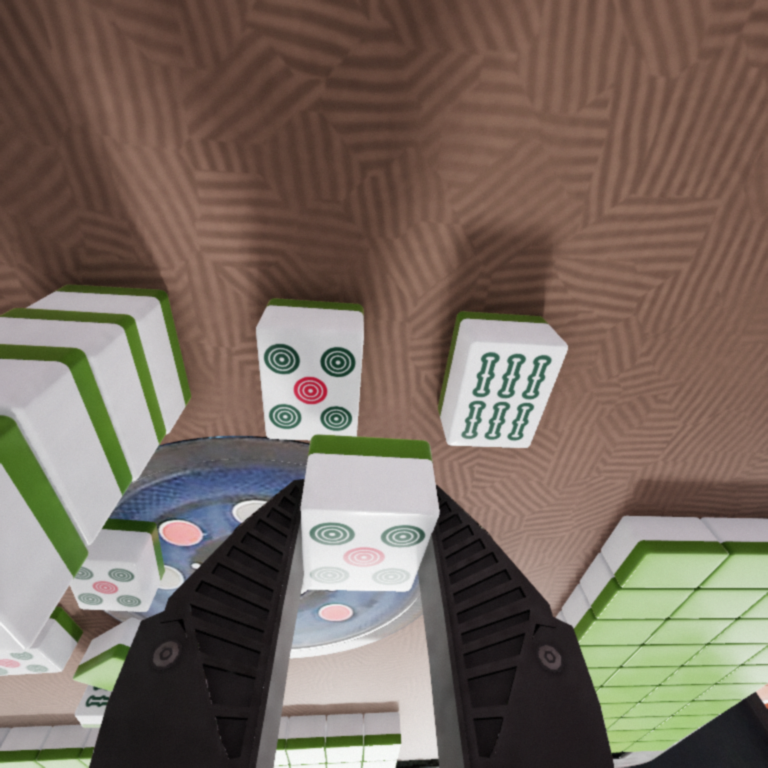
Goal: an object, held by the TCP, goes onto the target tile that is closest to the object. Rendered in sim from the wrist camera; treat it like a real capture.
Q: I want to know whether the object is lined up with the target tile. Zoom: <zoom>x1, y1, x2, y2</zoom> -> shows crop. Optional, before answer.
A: <zoom>160, 250, 540, 630</zoom>
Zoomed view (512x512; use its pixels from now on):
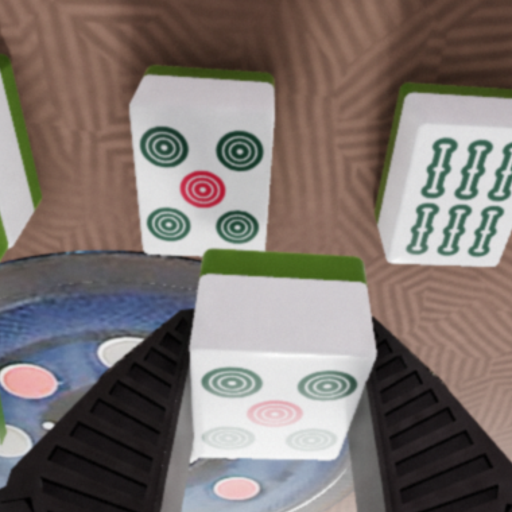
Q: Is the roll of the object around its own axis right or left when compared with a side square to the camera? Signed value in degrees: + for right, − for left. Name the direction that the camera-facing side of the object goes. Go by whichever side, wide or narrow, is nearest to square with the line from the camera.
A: +4
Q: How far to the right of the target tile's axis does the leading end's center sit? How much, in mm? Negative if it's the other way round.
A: +21.1
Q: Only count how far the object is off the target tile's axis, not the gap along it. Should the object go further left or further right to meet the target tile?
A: left
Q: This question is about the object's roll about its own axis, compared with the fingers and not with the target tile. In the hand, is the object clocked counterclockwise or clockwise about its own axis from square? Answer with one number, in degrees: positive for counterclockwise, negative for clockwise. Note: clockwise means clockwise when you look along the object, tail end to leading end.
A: -2
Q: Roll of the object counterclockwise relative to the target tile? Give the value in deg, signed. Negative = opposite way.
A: -1
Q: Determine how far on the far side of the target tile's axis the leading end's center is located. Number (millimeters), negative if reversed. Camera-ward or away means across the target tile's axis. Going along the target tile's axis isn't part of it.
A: +18.1
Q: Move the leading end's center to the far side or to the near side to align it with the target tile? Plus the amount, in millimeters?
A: Near side, 18.1 mm
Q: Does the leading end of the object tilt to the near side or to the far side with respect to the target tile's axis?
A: Near side
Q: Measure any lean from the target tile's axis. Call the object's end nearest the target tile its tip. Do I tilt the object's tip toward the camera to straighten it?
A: No.
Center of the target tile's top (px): (203, 190)
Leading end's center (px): (275, 315)
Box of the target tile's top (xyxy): [126, 101, 275, 261]
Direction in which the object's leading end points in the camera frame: [-0.03, -0.66, 0.76]
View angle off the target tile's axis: 36°
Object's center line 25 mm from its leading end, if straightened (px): (277, 406)
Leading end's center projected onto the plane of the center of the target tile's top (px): (275, 245)
